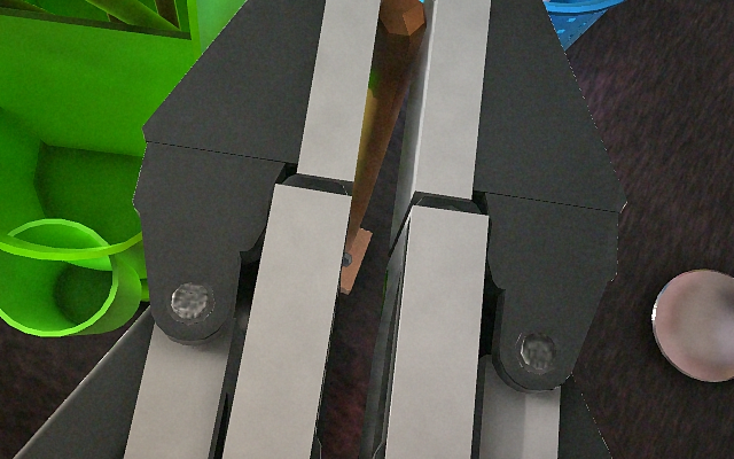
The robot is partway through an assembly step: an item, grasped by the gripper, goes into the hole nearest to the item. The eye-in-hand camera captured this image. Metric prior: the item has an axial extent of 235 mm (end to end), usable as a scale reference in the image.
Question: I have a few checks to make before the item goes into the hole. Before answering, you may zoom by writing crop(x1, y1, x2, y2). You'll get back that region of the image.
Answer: crop(290, 200, 410, 320)
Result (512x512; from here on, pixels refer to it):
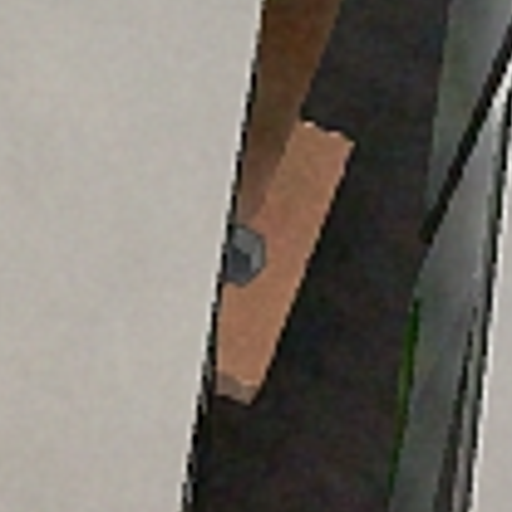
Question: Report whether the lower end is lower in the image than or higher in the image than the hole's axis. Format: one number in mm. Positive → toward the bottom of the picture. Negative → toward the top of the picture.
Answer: -5
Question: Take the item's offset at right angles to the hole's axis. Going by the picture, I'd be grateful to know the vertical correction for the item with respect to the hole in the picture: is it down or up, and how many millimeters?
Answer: Down, 5 mm
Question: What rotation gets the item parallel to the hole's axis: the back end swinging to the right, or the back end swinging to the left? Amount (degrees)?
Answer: Right, 0.9°
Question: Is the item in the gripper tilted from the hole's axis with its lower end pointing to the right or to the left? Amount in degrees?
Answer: Right, 0.9°
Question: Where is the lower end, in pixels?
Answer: (239, 202)
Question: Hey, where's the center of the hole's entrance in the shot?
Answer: (234, 254)
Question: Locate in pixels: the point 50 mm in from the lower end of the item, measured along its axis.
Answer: (257, 127)
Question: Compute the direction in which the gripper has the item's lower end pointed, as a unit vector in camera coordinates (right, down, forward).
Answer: [-0.06, 0.15, 0.99]
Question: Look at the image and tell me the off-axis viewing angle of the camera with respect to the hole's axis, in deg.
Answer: 6.5°
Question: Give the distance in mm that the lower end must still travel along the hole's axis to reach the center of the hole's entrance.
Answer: Can't tell exactly from nearly end-on: roughly 0 to 8 mm. A side view would help.
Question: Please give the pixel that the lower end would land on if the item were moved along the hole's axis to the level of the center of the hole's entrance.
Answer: (238, 203)
